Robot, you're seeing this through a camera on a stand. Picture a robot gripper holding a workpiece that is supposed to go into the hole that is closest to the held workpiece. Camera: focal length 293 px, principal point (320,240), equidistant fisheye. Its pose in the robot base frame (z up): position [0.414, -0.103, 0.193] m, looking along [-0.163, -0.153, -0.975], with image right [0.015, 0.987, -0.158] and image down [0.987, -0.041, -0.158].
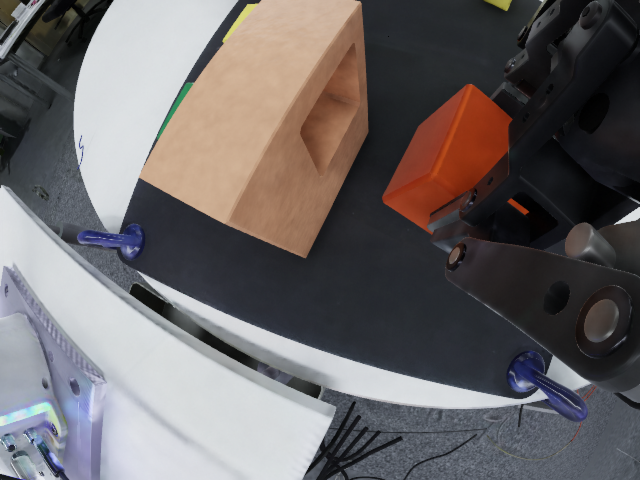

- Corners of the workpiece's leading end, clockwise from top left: (417,125), (470,80), (430,174), (379,200)
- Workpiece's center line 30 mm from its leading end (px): (473,182)
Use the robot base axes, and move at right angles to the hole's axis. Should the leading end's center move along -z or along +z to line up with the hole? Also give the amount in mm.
-z, 2.2 mm
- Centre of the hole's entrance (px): (336,114)
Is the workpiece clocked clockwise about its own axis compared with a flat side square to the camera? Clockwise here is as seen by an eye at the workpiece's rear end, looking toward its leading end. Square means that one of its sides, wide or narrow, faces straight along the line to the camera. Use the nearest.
Yes
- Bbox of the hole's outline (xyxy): [298, 40, 360, 179]
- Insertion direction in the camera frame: [-0.88, -0.42, 0.21]
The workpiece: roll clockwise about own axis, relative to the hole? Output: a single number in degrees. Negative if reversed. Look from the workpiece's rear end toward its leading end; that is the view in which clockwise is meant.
+3
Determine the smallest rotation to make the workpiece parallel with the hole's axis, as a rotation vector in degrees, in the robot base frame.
[16, -9, 4]
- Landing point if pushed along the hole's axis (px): (336,111)
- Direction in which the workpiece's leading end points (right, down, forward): [-0.86, -0.50, -0.11]
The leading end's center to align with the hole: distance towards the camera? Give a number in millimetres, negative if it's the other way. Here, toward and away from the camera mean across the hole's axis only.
-1.7
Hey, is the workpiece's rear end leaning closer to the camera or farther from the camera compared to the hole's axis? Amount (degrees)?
Farther, 15°
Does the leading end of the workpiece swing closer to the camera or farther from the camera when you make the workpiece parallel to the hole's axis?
Farther
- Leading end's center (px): (422,143)
